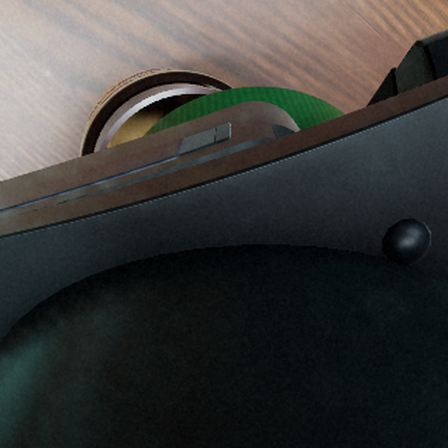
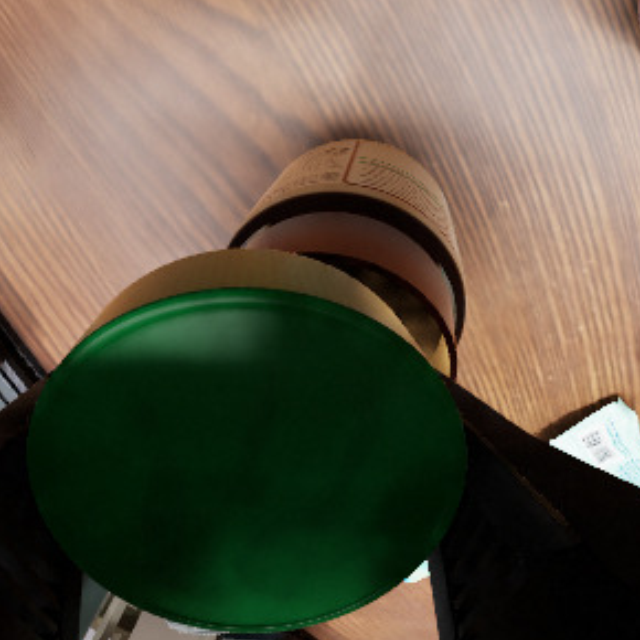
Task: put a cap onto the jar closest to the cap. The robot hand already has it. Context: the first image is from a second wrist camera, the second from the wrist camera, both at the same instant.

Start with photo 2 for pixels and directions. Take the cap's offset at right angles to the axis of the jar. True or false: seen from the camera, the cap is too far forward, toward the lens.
True
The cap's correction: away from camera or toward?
Away from the camera.
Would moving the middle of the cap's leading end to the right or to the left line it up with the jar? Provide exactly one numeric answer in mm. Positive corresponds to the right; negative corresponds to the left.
10.7
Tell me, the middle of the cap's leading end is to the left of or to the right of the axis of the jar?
left
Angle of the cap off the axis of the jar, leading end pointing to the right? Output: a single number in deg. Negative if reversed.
-12
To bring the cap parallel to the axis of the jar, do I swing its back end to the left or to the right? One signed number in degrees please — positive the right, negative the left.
-12
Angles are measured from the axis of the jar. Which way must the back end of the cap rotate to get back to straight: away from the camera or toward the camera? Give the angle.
Away from the camera, 19°
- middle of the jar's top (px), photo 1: (193, 187)
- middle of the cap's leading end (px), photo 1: (252, 206)
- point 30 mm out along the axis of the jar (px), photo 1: (217, 217)
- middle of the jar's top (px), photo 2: (322, 372)
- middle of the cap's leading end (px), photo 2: (247, 427)
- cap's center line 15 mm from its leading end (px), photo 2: (246, 475)
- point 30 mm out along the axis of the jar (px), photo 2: (293, 477)
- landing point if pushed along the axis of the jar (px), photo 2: (277, 353)
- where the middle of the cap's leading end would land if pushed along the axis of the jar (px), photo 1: (229, 184)
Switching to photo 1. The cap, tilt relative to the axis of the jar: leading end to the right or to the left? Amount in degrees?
10° right
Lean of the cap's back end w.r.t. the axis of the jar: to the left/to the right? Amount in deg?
10° left
